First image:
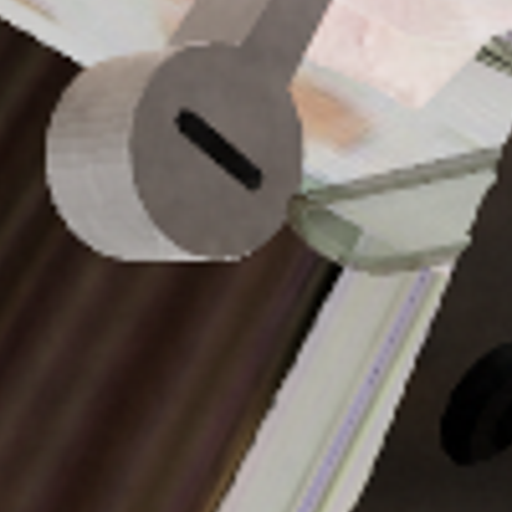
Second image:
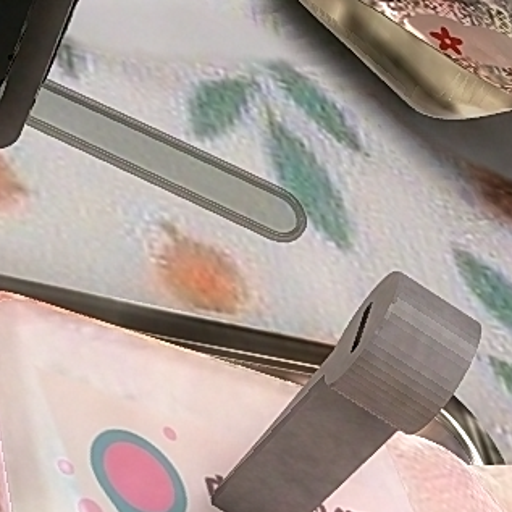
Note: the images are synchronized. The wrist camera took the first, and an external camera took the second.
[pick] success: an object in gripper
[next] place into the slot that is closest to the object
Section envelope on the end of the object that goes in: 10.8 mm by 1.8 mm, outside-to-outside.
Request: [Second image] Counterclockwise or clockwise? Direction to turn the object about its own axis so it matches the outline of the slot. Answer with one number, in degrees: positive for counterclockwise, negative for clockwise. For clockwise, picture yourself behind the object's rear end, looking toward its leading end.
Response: 2
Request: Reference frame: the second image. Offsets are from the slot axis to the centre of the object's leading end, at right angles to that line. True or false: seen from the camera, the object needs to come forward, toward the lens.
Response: False
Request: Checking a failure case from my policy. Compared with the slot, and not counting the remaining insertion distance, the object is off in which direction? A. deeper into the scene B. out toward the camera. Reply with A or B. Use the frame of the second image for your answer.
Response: B
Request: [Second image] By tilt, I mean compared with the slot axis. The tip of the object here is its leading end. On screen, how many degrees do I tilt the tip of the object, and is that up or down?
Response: 8°, down
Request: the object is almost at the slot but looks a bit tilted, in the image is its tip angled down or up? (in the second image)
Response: its tip is angled up.
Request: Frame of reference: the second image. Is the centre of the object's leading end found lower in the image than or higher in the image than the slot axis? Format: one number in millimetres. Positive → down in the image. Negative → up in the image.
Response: -8.1
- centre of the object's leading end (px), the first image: (310, 241)
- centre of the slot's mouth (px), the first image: (220, 150)
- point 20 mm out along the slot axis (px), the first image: (361, 141)
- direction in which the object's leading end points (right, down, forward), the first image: [-0.72, 0.11, 0.69]
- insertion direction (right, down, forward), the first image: [-0.76, -0.03, 0.65]
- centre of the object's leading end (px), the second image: (305, 227)
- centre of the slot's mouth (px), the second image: (361, 327)
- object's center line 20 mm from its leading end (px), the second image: (180, 170)
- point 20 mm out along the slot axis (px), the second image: (250, 257)
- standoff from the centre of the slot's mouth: 15.8 mm
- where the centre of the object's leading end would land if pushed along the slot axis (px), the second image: (393, 284)
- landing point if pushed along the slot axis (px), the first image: (202, 240)
